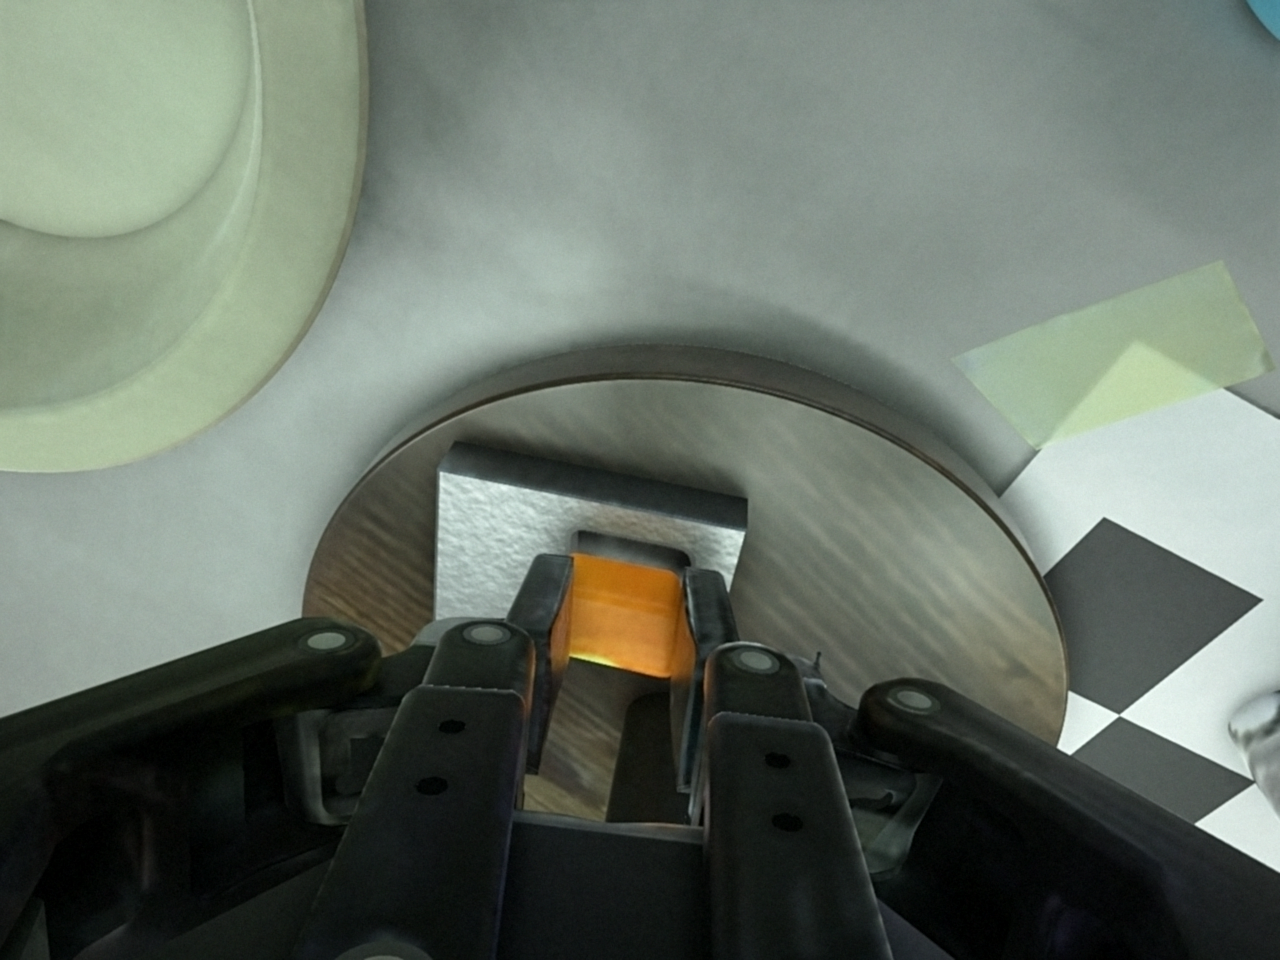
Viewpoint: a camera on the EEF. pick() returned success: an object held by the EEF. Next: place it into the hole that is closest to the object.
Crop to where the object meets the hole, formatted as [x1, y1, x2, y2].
[510, 460, 730, 680]
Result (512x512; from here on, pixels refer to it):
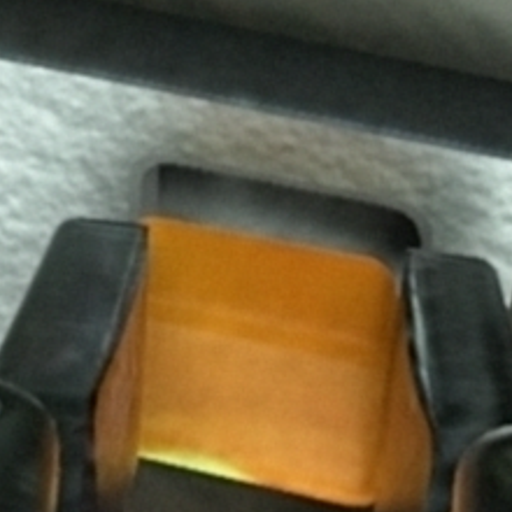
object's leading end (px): [263, 313]
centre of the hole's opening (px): [278, 272]
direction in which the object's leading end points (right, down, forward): [0.12, -0.45, 0.89]
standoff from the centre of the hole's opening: 5 mm
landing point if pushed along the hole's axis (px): [271, 276]
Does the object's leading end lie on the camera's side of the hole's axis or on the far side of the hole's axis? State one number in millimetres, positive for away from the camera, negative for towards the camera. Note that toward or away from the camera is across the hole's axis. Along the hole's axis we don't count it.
1
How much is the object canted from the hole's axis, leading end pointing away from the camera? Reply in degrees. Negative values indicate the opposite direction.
5
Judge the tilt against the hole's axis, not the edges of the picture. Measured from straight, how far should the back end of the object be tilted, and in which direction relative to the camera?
5°, away from the camera
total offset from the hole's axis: 1 mm
